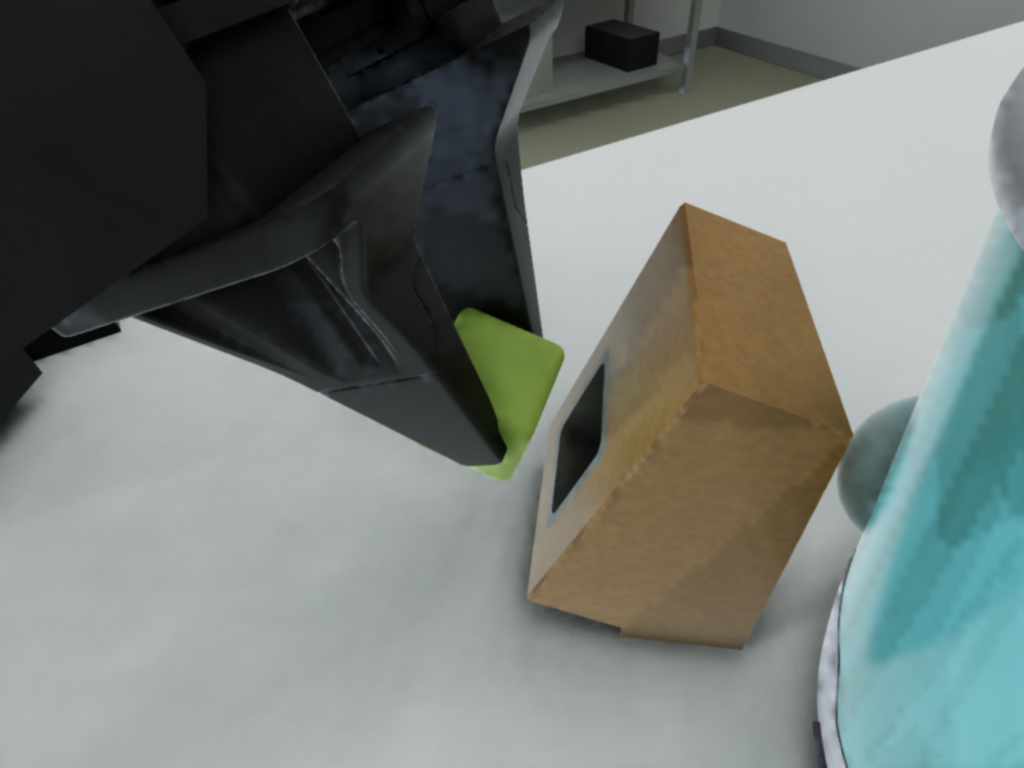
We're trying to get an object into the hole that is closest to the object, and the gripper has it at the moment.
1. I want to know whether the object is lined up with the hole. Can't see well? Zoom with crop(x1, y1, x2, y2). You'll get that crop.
crop(430, 310, 690, 570)
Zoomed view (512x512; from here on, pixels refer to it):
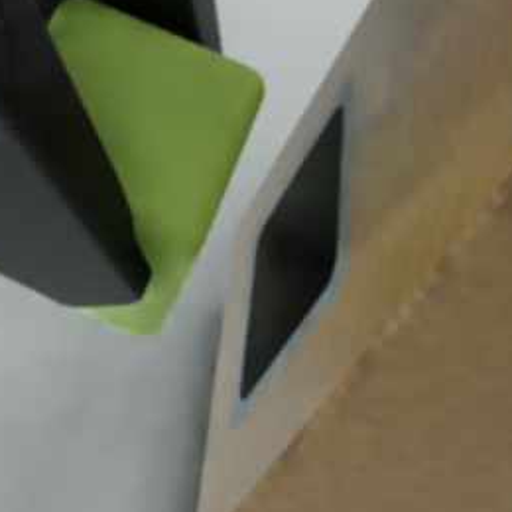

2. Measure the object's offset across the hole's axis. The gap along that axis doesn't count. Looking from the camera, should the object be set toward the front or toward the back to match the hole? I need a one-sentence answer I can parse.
It should be set toward the front.

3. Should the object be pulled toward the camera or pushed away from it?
pulled

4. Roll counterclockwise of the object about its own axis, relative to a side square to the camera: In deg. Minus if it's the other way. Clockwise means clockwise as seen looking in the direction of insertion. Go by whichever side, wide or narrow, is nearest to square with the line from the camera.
31

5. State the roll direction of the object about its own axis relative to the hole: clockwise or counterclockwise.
clockwise

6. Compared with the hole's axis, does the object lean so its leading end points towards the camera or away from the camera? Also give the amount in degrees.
9° towards

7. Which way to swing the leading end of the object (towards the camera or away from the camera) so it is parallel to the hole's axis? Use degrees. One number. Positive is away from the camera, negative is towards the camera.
9

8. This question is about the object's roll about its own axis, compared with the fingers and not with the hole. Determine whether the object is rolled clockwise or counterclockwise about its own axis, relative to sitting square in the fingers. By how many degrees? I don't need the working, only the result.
11° clockwise

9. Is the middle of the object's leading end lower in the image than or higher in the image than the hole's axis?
higher
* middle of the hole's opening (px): [291, 252]
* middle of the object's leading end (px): [213, 213]
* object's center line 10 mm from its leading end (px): [136, 180]
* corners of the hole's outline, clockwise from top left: [344, 94], [336, 275], [237, 410], [257, 234]
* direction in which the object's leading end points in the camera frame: [0.92, 0.39, -0.04]
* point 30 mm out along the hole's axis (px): [49, 171]
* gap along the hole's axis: 1.00 cm
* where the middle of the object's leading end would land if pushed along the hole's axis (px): [291, 239]
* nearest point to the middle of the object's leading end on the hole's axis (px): [212, 225]
